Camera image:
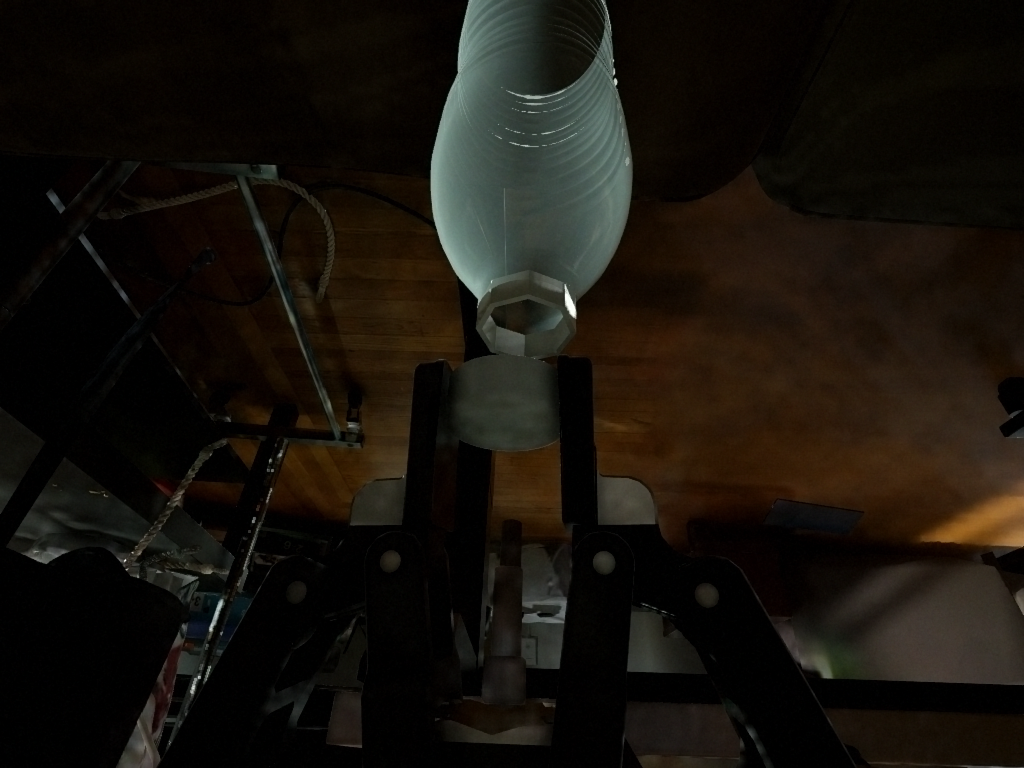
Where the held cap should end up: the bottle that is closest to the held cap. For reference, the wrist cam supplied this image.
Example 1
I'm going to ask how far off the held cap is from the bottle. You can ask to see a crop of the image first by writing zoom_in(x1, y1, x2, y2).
zoom_in(380, 250, 580, 450)
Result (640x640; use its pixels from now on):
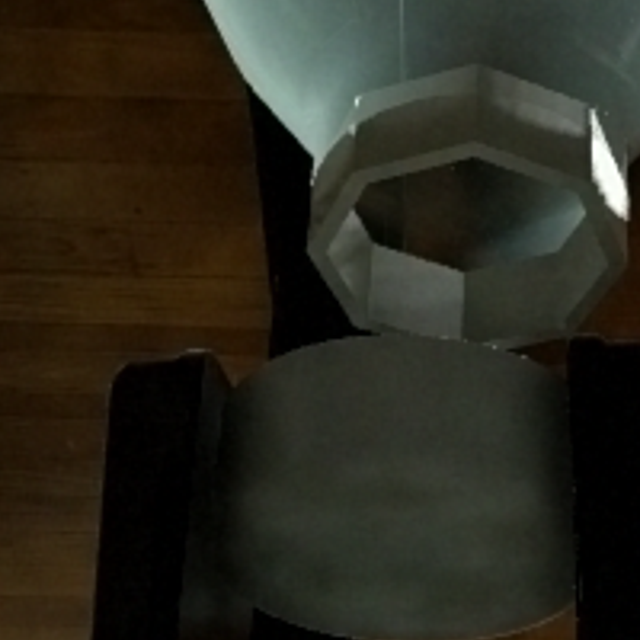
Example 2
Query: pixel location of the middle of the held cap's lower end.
(411, 434)
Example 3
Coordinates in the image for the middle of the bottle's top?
(467, 259)
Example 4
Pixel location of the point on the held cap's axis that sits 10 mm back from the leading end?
(405, 551)
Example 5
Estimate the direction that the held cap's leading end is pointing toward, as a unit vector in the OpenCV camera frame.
[0.04, -0.87, 0.49]
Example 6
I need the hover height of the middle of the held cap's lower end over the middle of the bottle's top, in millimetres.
11 mm
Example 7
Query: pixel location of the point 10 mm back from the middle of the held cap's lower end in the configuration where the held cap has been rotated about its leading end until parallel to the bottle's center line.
(406, 544)
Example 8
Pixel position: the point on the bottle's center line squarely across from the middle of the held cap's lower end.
(465, 367)
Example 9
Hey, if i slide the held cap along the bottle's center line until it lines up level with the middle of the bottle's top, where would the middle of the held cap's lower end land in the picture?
(415, 329)
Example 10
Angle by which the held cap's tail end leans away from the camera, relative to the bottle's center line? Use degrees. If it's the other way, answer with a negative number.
7
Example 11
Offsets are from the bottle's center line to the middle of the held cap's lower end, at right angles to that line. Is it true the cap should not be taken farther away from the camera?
Yes
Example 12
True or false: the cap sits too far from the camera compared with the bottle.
True
